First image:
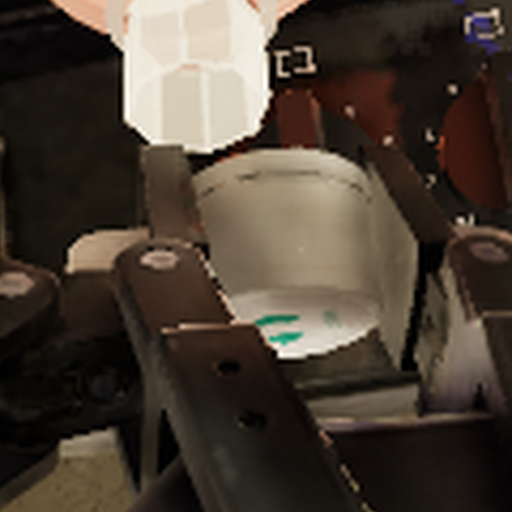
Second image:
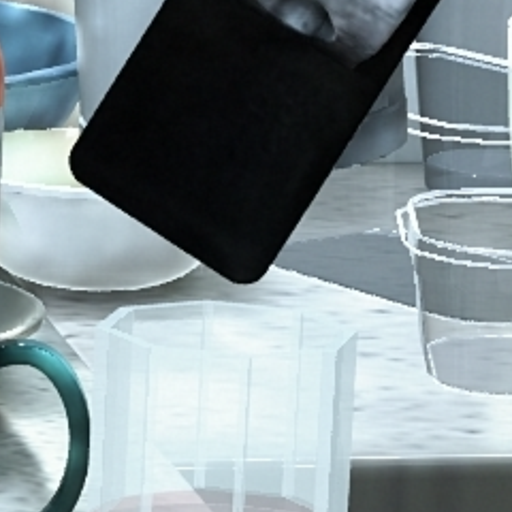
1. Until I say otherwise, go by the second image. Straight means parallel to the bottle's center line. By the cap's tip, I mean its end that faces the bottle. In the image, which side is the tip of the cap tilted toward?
Right
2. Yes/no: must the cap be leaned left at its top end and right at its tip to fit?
no
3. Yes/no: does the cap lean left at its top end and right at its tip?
yes
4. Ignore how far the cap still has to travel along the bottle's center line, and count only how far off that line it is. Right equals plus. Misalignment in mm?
1.1 mm
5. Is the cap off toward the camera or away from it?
toward
